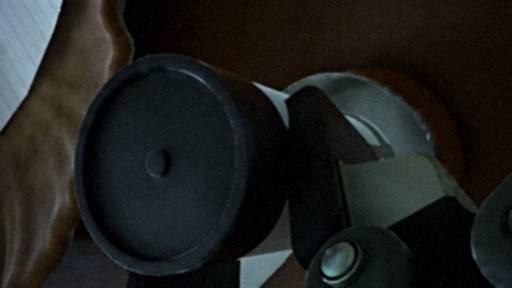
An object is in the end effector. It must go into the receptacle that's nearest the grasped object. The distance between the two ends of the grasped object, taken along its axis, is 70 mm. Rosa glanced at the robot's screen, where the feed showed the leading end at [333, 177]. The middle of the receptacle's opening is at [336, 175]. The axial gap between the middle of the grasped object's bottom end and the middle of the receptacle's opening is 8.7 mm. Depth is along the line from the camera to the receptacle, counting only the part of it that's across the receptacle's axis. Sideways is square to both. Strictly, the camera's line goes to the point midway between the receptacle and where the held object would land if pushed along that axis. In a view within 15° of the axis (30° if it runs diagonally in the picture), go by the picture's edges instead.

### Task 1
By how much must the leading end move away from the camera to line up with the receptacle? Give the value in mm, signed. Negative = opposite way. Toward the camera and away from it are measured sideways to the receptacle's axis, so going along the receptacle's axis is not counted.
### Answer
4

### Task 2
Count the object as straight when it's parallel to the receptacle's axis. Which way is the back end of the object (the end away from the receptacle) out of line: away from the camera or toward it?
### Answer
Toward it

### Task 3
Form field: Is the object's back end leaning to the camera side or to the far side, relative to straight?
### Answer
The back end leans 10° to the camera side.

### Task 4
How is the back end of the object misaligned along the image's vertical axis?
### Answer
Tilted up

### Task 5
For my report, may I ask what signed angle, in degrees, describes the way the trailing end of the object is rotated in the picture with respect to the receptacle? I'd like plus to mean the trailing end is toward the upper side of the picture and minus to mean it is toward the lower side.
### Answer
+12°

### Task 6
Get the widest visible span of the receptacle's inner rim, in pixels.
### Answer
200 px

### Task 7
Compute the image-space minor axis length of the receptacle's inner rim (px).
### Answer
176 px

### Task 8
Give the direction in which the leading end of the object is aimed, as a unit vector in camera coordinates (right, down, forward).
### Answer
[0.49, 0.08, 0.87]

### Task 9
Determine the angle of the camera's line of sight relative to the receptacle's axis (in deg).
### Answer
28°

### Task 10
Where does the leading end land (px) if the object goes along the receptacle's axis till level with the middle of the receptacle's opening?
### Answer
[347, 170]

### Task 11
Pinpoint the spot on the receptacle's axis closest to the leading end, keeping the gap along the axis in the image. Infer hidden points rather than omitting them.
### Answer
[322, 182]
